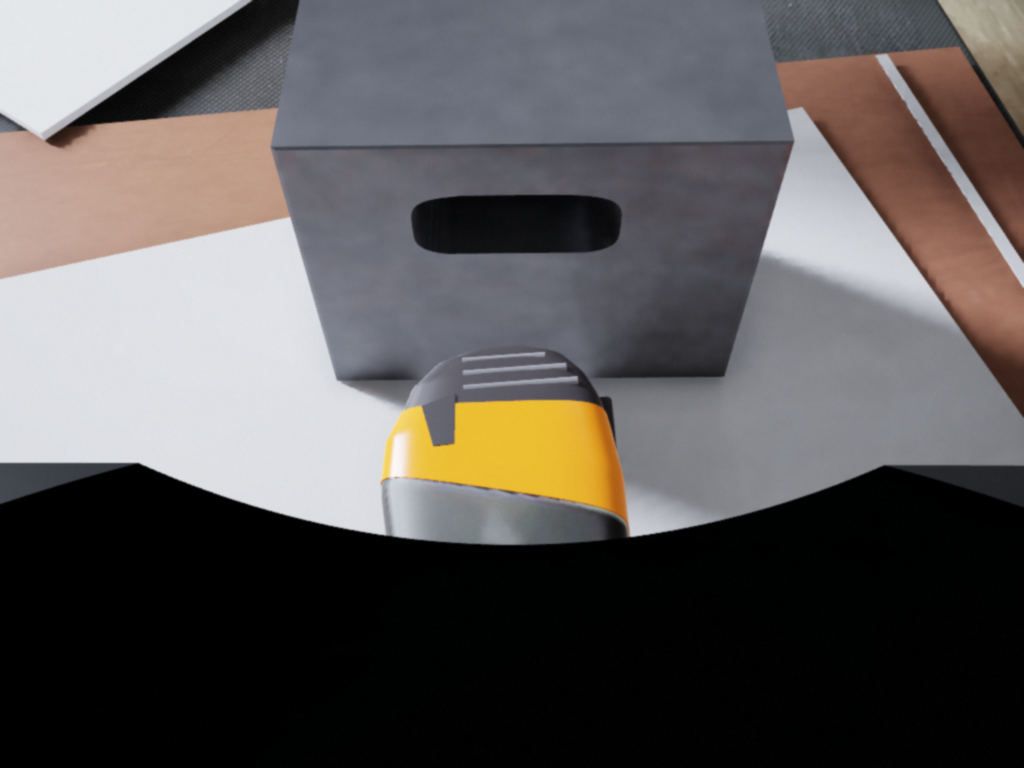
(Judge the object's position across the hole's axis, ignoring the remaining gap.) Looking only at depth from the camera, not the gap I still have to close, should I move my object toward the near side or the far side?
Toward the near side.
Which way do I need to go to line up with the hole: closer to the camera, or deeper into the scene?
Closer to the camera.
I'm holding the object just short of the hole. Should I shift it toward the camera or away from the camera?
I should shift it toward the camera.
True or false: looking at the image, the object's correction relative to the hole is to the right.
True
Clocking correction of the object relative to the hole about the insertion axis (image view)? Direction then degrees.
CW 8 deg
